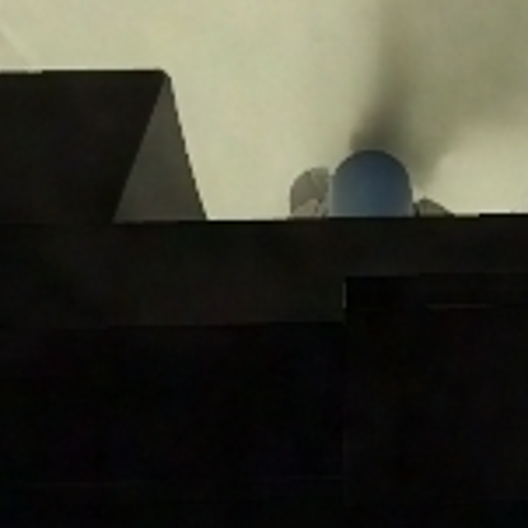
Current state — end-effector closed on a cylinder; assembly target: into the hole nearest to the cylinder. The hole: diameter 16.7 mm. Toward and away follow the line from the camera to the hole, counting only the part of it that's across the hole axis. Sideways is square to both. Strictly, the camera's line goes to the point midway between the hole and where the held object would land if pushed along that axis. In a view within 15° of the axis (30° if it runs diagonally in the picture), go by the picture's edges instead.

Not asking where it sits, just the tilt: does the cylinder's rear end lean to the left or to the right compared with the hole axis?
Right
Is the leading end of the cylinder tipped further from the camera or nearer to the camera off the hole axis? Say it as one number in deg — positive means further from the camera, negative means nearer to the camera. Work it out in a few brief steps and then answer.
Leading end at (370, 190)
10 mm back along its center line: (370, 214)
If it were straight, that would be at (356, 220)
The difference has a component of 10.7 px nearer to the camera
At about 4.78 px/mm, that's 10.7 / 4.78 = 2.2 mm
Its rear end leans asin(2.2 / 10) = 13° that way, so its leading end points further from the camera
So: 13
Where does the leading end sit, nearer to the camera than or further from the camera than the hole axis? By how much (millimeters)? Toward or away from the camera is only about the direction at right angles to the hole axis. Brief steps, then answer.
Leading end at (370, 190), hole at (328, 206)
Gap along the axis ≈ 3.6 mm
Pushed straight in, it lands at (374, 180)
Its miss has a component of 45.6 px nearer to the camera
Scale that way ≈ 4.4 px/mm
Offset = 45.6 / 4.4 = 10.4 mm
So: Nearer, 10.4 mm
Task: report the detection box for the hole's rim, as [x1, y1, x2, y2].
[289, 167, 368, 245]
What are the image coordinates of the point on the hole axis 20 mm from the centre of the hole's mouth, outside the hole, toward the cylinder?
(295, 269)
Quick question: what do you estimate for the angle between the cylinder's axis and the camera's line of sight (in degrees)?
24°
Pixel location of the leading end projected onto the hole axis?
(322, 216)
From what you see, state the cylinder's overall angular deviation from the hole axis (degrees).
17°
